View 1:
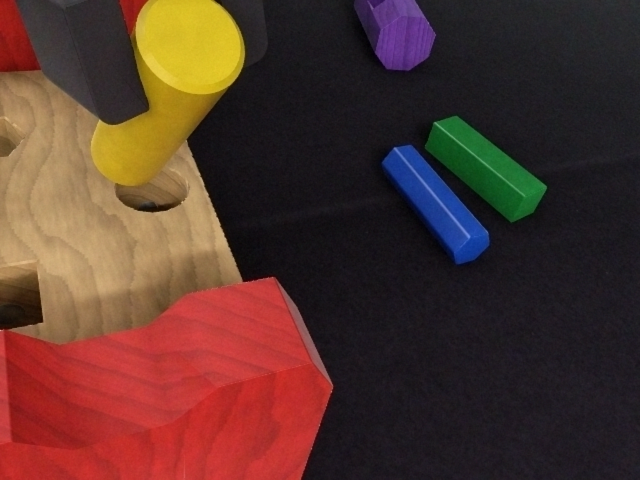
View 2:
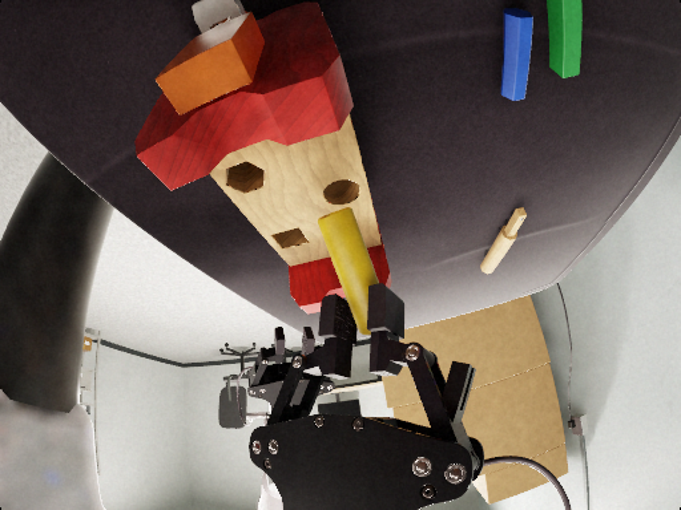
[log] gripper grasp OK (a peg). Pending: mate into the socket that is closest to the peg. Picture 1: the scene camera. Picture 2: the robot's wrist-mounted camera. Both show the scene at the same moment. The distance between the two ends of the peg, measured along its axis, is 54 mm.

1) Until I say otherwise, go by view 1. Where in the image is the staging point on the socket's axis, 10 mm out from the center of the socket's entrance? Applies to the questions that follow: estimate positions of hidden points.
[151, 153]
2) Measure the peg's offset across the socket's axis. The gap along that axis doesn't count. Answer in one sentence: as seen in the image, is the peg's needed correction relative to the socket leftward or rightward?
Its needed correction is rightward.
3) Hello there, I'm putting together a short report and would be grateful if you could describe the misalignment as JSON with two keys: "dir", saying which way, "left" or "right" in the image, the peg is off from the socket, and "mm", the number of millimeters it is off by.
{"dir": "left", "mm": 4.8}
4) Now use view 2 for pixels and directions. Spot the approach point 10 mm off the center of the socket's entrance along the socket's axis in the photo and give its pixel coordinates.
[345, 210]
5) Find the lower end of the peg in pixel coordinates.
[333, 212]
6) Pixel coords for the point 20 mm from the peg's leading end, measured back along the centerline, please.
[350, 256]
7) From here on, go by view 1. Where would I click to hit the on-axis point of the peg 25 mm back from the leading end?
[151, 111]
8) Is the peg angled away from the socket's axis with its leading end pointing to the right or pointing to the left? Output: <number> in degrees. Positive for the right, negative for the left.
-11
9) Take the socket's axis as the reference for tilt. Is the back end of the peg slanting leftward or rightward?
It slants rightward.
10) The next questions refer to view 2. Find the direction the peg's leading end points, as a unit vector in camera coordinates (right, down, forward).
[-0.35, -0.93, -0.10]
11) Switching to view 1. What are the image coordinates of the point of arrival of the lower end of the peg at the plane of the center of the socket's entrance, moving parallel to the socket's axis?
[130, 187]
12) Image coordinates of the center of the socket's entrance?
[152, 187]
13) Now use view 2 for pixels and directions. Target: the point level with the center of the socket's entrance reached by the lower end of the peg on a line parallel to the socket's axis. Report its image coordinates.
[330, 194]
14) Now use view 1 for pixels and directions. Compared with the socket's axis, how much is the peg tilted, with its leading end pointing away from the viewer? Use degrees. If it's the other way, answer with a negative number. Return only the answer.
+35
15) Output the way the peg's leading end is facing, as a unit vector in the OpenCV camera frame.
[-0.45, 0.17, 0.88]
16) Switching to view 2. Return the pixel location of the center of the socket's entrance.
[341, 192]
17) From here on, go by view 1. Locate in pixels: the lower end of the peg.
[128, 152]
